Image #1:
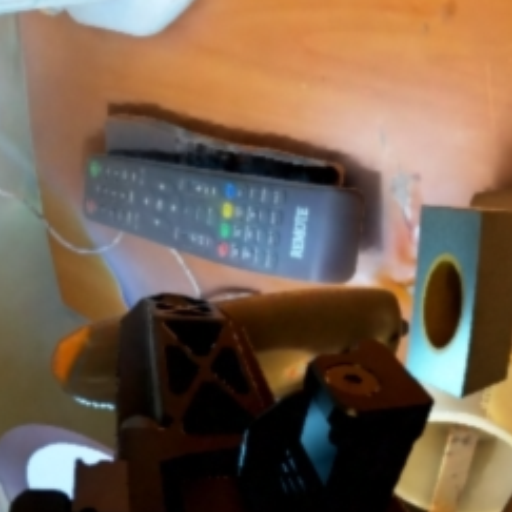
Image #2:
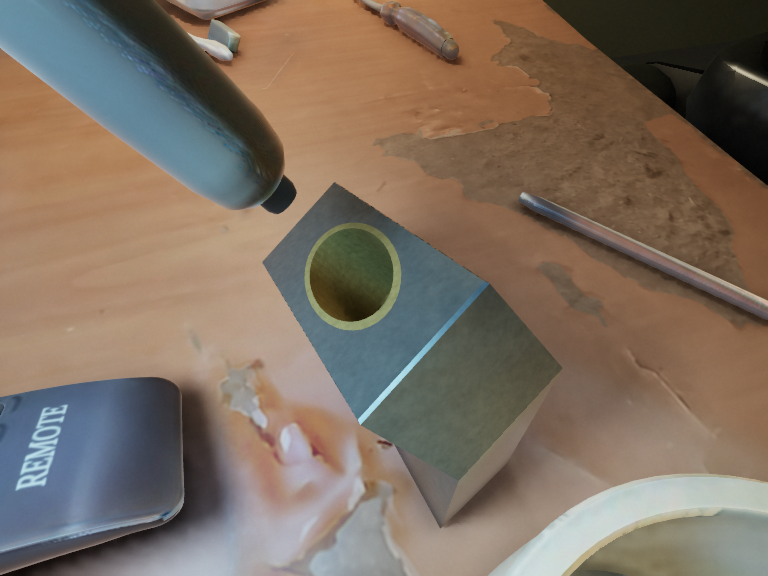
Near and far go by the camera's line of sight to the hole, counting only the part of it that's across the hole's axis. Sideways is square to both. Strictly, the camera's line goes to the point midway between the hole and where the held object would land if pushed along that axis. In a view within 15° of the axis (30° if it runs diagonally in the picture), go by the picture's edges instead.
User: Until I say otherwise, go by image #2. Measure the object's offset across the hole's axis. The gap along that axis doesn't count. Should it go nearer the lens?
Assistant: No
